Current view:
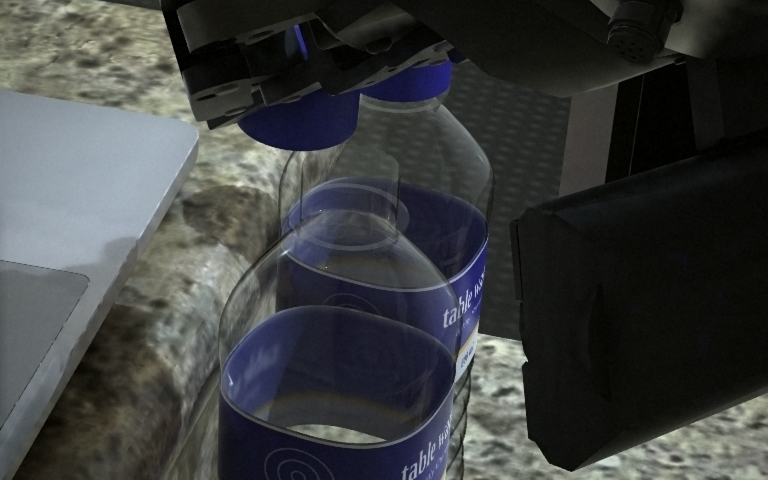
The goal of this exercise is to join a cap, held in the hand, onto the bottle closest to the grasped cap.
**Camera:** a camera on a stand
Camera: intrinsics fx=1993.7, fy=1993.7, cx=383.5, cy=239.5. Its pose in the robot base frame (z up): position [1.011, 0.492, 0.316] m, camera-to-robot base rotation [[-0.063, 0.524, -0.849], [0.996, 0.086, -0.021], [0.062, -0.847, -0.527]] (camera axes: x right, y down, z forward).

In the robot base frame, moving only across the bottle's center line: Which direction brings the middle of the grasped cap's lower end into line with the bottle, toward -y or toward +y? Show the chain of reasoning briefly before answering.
Move to the right ≈ 14.8 mm, along [-0.06, 1.00, 0.00]
Move away from the viewer ≈ -4.5 mm, along [-1.00, -0.06, 0.00]
y: 14.8 × 1.0 + -4.5 × -0.06 = 15.1 mm
So: +y

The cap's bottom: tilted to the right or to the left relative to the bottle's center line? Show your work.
Bottom at [295, 118]
20 mm back along its center line: [301, 50]
If it were straight, that would be at [299, 47]
The difference has a component of 3.1 px to the right
At about 4.03 px/mm, that's 3.1 / 4.03 = 0.8 mm
Its upper end leans asin(0.8 / 20) = 2° that way, so its bottom points to the left
So: Left

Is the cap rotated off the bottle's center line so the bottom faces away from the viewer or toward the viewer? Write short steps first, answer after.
If it were straight, the cap would be seen about 62° from end-on
It's seen about 57° from end-on
Its upper end leans 62 - 57 = 5° toward the viewer, so its bottom points away from the viewer
So: Away

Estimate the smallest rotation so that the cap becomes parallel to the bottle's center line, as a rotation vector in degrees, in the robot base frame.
[2, -4, 0]

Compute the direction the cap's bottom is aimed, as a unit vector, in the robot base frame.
[-0.07, -0.04, -1.00]

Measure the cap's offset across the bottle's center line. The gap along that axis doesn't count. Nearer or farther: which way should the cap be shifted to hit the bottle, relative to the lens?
Nearer

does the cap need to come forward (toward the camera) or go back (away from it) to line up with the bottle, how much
forward, 4.5 mm
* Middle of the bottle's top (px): [351, 168]
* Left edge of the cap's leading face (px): [234, 112]
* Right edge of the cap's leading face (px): [357, 123]
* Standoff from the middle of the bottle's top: 11.2 mm
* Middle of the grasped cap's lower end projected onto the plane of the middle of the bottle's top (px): [294, 156]
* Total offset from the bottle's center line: 15.5 mm
